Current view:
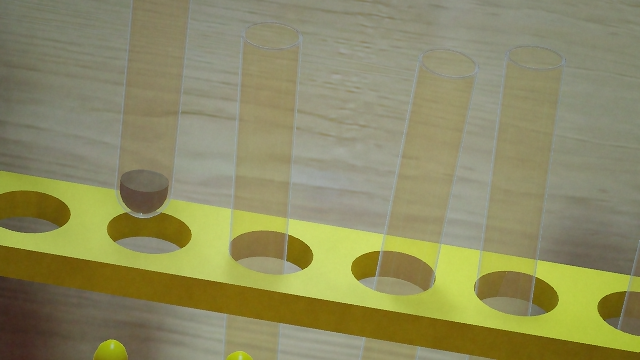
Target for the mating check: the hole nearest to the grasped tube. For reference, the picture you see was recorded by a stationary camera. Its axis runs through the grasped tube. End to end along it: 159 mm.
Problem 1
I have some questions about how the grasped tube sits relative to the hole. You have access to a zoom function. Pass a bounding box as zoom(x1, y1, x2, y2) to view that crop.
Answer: zoom(0, 10, 300, 310)
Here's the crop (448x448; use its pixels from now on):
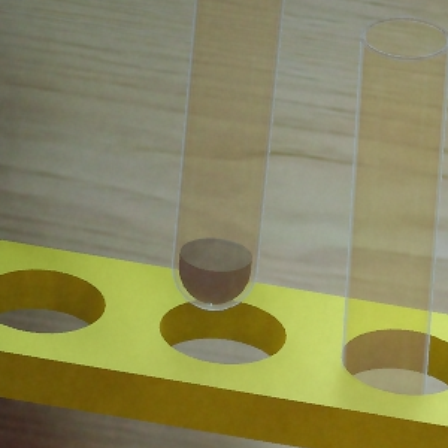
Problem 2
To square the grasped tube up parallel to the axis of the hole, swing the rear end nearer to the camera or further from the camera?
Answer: Nearer
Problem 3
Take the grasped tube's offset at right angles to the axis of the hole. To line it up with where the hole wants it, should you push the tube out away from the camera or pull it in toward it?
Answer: Pull in
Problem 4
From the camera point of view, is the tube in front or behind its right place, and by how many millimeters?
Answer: Behind, 2.1 mm
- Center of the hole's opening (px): [222, 331]
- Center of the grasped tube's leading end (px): [211, 305]
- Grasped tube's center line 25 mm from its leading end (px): [223, 177]
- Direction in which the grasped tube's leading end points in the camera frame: [-0.11, 0.89, 0.45]
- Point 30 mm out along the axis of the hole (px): [238, 180]
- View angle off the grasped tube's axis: 62°
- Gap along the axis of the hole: 3.8 mm
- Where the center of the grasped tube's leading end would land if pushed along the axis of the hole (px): [209, 324]
